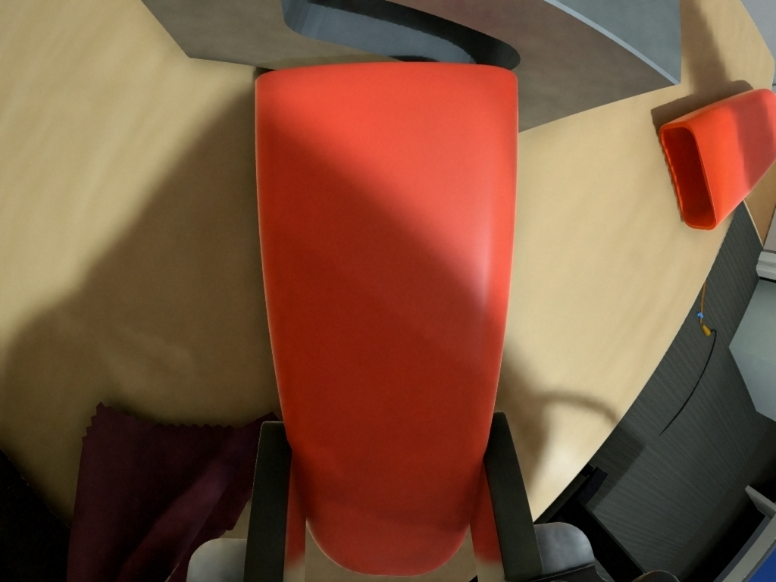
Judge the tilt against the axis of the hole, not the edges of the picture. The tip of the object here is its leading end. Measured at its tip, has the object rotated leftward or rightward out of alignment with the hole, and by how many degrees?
Leftward, 14.2°
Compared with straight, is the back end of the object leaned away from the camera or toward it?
Away from the camera
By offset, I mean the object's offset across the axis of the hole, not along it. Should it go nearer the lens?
No
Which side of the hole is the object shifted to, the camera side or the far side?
The camera side, 3.4 mm.
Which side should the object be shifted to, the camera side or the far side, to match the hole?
The far side, 3.4 mm.
